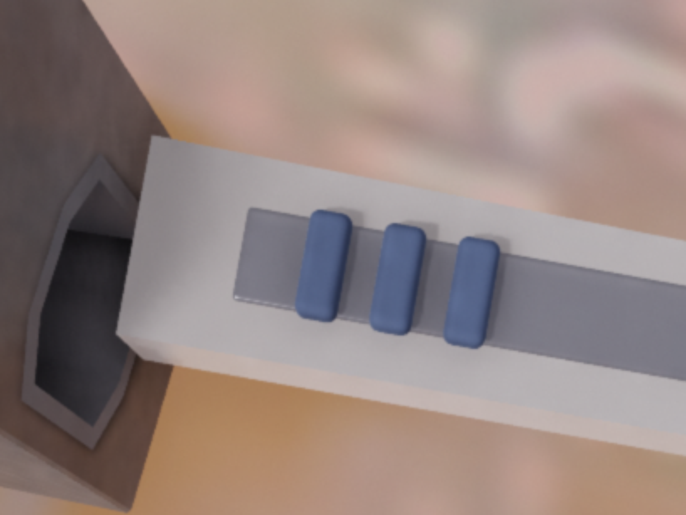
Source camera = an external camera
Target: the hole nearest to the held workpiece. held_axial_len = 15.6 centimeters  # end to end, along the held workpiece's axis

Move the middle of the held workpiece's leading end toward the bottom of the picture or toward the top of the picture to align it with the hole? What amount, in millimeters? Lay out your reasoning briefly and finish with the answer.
Leading end at (147, 252), hole at (96, 307)
Gap along the axis ≈ 4.0 mm
Pushed straight in, it lands at (110, 246)
Its miss has a component of 62.9 px toward the top of the picture
Scale that way ≈ 10.47 px/mm
Offset = 62.9 / 10.47 = 6.0 mm
=> down, 6.0 mm
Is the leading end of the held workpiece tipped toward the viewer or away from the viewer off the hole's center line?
toward
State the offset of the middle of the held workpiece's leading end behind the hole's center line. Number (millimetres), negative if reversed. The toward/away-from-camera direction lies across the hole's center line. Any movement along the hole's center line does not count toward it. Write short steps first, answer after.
Leading end at (147, 252), hole at (96, 307)
Gap along the axis ≈ 4.0 mm
Pushed straight in, it lands at (110, 246)
Its miss has a component of 9.9 px away from the viewer
Scale that way ≈ 5.49 px/mm
Offset = 9.9 / 5.49 = 1.8 mm
=> 1.8
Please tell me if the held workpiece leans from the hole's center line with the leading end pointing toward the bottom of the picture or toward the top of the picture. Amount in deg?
up, 1 degree
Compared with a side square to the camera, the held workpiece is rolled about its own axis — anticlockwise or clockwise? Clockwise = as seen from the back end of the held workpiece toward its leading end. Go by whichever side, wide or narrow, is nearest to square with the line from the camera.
clockwise
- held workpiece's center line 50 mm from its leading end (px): (646, 342)
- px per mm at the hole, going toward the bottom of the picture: 10.4
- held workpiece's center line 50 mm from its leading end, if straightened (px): (657, 330)
